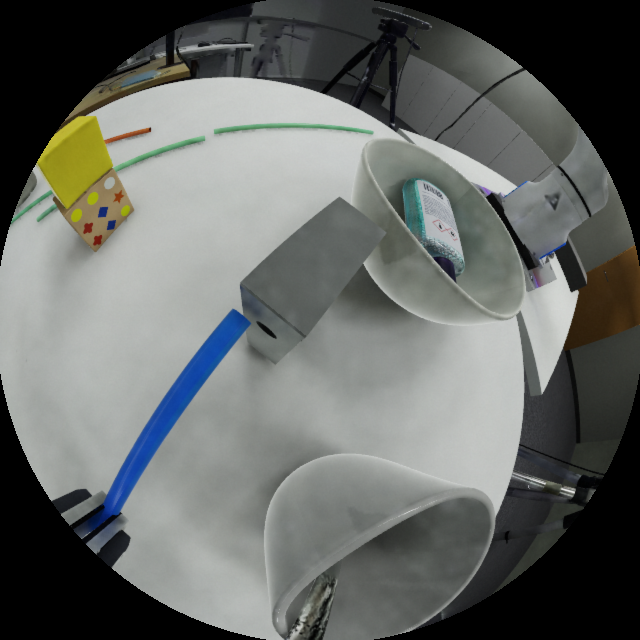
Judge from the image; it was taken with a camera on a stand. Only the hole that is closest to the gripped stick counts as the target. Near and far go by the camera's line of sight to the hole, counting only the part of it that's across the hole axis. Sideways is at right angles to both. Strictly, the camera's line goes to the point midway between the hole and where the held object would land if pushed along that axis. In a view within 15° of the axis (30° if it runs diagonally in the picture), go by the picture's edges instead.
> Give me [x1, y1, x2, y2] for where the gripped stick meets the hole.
[160, 230, 330, 400]
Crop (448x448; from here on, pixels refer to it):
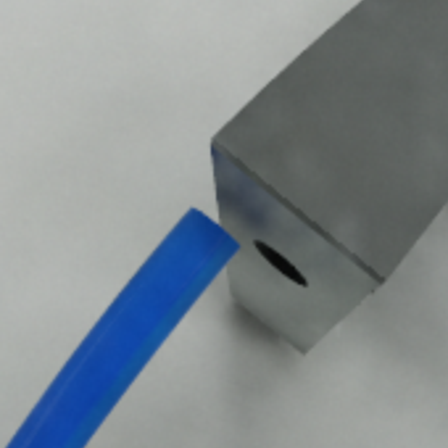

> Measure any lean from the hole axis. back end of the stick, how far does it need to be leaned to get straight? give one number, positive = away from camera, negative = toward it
-5°

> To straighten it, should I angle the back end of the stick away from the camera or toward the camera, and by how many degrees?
Toward the camera, 5 degrees

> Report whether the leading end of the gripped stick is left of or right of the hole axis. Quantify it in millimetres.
Left, 9 mm

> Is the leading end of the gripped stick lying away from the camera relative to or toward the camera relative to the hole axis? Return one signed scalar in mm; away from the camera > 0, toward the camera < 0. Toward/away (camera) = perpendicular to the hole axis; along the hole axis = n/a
-6

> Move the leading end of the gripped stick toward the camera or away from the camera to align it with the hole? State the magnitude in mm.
Away, 6 mm
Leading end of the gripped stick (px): (216, 226)
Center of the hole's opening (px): (280, 263)
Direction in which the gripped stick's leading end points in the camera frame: [0.58, -0.75, 0.31]
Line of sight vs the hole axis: 78°

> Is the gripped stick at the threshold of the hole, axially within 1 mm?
No
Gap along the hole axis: 3 mm
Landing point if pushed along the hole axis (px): (233, 206)
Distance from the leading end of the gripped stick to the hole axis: 11 mm
